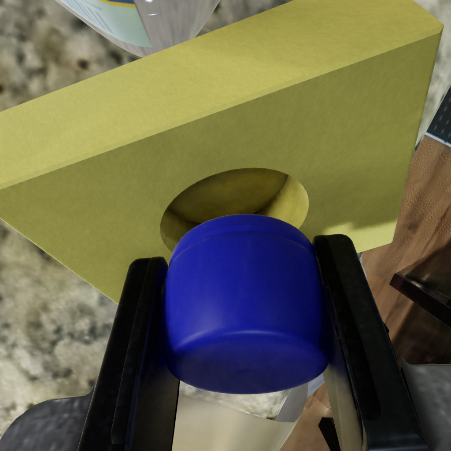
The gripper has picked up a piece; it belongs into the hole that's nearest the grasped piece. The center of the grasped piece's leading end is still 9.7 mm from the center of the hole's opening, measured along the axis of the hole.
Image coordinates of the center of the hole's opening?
(235, 223)
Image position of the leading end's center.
(242, 259)
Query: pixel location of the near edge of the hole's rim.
(222, 171)
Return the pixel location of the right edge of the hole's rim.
(308, 204)
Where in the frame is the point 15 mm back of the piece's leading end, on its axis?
(245, 324)
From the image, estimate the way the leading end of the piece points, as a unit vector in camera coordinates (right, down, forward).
[0.00, -0.73, 0.68]
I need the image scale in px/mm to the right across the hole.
4.3
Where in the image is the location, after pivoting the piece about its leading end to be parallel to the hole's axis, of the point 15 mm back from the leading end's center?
(260, 325)
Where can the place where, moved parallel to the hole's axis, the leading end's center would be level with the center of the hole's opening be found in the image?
(233, 223)
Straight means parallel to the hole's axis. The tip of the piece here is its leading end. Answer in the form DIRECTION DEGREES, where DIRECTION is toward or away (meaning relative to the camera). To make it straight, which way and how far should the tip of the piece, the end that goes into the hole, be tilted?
toward 7.5
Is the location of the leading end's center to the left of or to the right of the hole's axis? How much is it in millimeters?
left, 0.5 mm
